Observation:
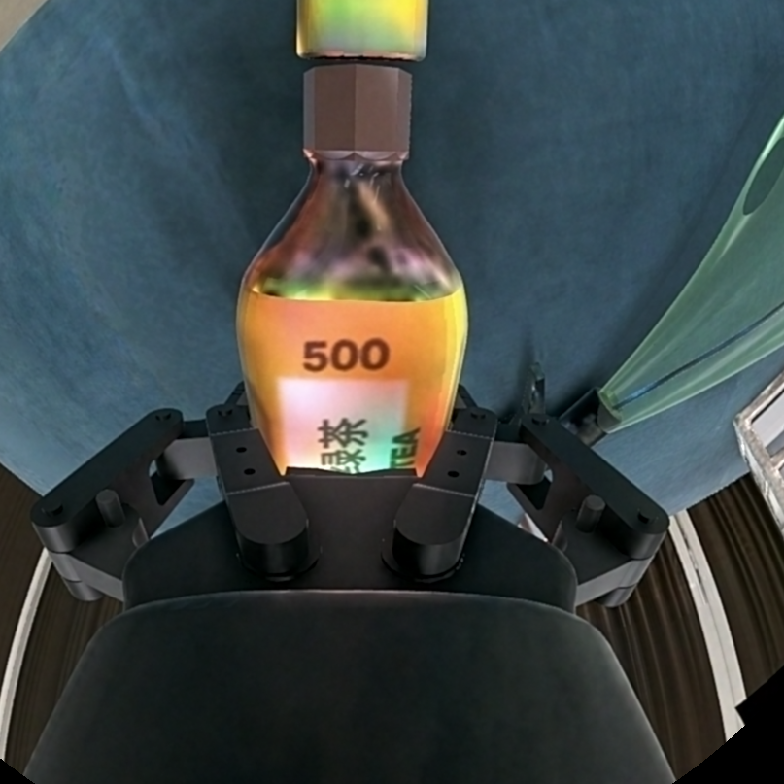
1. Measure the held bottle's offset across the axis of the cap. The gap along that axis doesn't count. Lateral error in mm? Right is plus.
-1 mm
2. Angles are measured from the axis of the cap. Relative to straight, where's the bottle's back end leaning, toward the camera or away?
It's leaning toward the camera.
